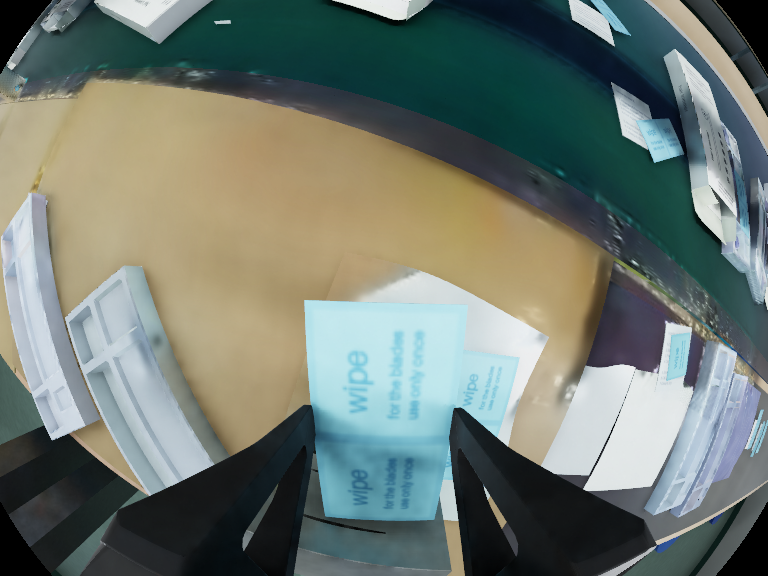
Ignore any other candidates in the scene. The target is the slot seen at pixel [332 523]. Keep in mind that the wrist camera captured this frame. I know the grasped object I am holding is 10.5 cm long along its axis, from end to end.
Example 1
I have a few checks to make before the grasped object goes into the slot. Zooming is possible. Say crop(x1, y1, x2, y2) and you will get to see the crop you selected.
crop(220, 176, 620, 576)
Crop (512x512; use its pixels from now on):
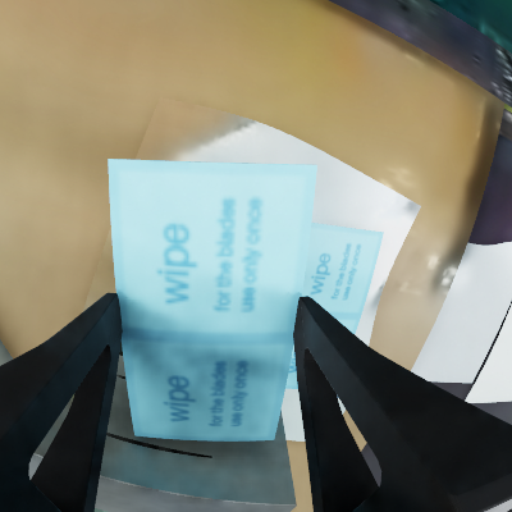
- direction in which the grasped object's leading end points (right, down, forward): [-0.03, 0.98, 0.19]

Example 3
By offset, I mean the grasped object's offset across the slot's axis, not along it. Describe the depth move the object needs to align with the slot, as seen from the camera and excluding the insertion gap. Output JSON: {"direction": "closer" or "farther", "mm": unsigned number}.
{"direction": "closer", "mm": 8.4}

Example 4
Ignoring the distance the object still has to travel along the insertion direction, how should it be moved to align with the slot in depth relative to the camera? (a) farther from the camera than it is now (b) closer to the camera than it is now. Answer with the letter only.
b
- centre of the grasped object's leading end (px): [204, 440]
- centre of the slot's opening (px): [144, 444]
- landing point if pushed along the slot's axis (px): [198, 449]

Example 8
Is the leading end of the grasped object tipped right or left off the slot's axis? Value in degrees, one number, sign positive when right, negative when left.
15.5
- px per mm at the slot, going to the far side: 2.1

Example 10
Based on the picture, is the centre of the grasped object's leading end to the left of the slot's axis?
no

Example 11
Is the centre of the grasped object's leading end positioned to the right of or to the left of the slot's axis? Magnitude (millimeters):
right, 19.0 mm
